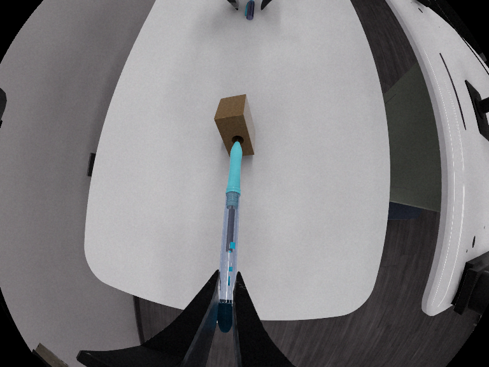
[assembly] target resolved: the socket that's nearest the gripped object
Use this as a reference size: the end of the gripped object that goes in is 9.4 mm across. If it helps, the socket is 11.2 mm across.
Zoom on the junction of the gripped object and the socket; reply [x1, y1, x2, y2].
[210, 100, 310, 200]
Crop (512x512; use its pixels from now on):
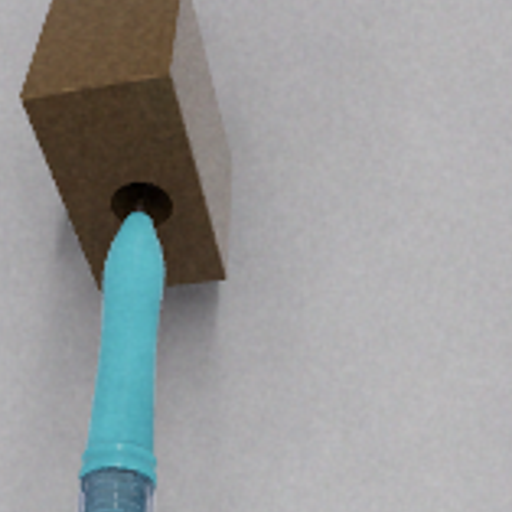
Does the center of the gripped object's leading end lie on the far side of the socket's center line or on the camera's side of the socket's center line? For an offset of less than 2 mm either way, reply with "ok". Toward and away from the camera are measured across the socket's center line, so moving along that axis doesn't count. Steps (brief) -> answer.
Leading end at [140, 200], socket at [141, 205]
Gap along the axis ≈ 9.5 mm
Pushed straight in, it lands at [145, 164]
Its miss has a component of 41.0 px towards the camera
Scale that way ≈ 4.22 px/mm
Offset = 41.0 / 4.22 = 9.7 mm
So: camera's side
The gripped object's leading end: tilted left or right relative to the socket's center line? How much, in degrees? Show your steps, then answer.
Leading end at [140, 200]
50 mm back along its center line: [119, 455]
If it were straight, that would be at [105, 448]
The difference has a component of 15.1 px right
At about 7.41 px/mm, that's 15.1 / 7.41 = 2.0 mm
Its tail end leans asin(2.0 / 50) = 2° that way, so its leading end points left
So: left, 2°
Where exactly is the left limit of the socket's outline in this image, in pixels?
[110, 201]
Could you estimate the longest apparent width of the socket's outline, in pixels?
62 px
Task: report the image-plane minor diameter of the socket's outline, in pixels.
46 px
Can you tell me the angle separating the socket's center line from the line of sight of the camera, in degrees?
42°
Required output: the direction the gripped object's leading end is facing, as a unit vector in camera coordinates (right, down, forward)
[0.03, -0.83, 0.55]
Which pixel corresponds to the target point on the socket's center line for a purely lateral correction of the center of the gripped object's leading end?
[136, 241]
